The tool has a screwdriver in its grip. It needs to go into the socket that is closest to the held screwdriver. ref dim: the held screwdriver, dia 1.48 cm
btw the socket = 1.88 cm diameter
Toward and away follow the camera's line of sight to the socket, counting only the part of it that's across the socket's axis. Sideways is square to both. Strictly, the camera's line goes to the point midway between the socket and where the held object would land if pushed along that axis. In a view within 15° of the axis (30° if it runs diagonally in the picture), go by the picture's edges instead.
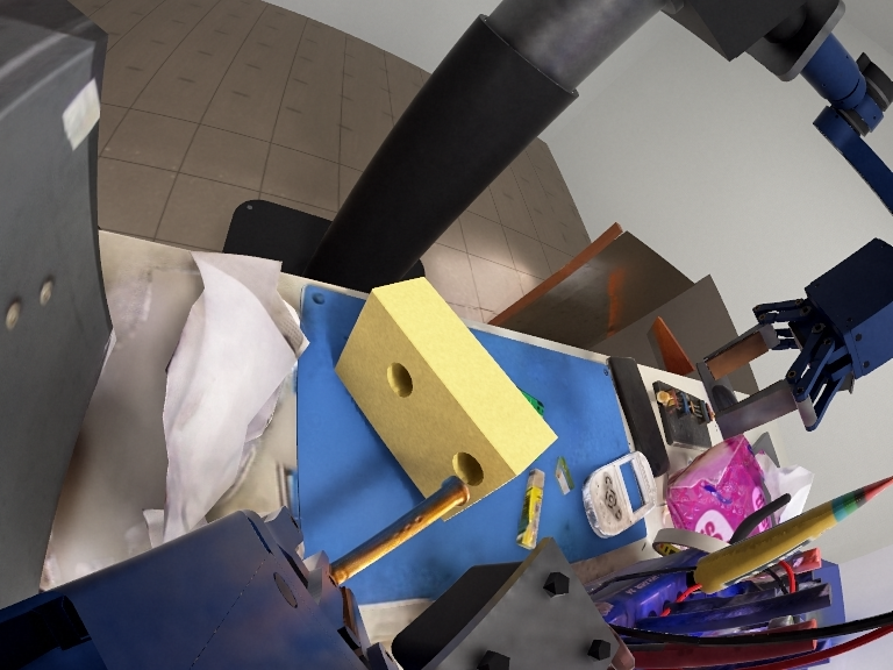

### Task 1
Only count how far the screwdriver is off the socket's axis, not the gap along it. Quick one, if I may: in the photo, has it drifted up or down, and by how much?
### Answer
Down, 5.0 mm

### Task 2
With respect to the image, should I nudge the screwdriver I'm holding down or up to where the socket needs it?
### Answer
up

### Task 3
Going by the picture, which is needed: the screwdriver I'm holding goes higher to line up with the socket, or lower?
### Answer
higher

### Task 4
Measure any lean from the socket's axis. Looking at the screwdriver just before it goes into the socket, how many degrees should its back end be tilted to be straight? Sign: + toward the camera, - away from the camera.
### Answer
+11°

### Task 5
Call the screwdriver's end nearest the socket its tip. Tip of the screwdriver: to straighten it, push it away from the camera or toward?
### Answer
Away

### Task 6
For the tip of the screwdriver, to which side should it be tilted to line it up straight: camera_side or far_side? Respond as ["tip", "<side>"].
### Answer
["tip", "far_side"]
